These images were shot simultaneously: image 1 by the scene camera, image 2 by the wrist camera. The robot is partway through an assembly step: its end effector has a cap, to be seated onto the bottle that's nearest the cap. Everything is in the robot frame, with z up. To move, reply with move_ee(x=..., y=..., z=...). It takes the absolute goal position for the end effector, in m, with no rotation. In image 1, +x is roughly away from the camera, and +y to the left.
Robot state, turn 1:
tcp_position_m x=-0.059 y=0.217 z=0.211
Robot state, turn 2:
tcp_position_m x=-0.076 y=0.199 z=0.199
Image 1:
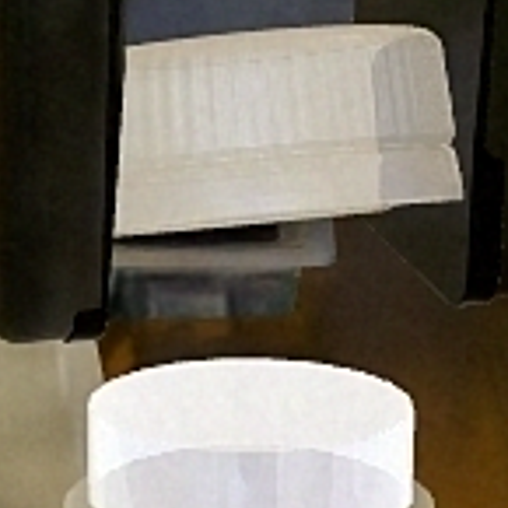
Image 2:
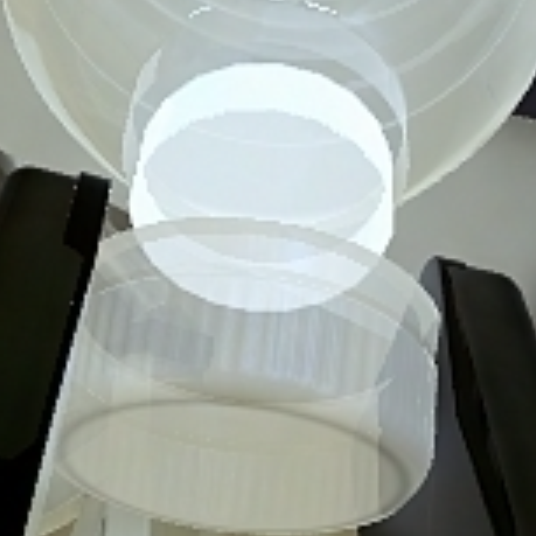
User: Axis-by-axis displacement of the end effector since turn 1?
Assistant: x=-0.017 y=-0.018 z=-0.012
